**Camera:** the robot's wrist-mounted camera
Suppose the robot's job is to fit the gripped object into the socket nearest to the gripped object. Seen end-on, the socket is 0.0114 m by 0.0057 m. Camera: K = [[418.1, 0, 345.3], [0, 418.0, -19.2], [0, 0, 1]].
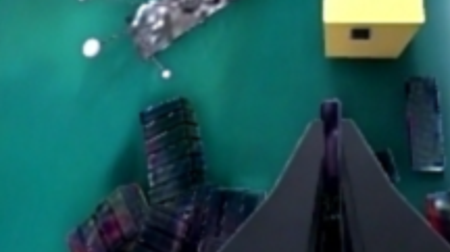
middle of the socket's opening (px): [360, 34]
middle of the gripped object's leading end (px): [331, 100]
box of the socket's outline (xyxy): [349, 28, 373, 39]
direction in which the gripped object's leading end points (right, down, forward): [-0.02, -0.93, 0.37]
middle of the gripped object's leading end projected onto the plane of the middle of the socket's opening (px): [332, 33]
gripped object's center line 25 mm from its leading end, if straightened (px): [329, 209]
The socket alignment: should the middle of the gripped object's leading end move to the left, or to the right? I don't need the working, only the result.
right
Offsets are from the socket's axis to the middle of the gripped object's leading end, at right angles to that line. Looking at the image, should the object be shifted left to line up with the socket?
No
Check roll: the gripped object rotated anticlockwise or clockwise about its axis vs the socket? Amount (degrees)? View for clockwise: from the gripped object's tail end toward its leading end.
anticlockwise, 1°
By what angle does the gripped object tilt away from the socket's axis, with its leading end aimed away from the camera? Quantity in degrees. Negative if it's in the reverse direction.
0
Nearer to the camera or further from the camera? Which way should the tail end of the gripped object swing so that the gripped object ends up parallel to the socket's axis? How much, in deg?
0°
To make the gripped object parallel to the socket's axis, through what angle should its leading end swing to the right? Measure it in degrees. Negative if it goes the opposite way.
1
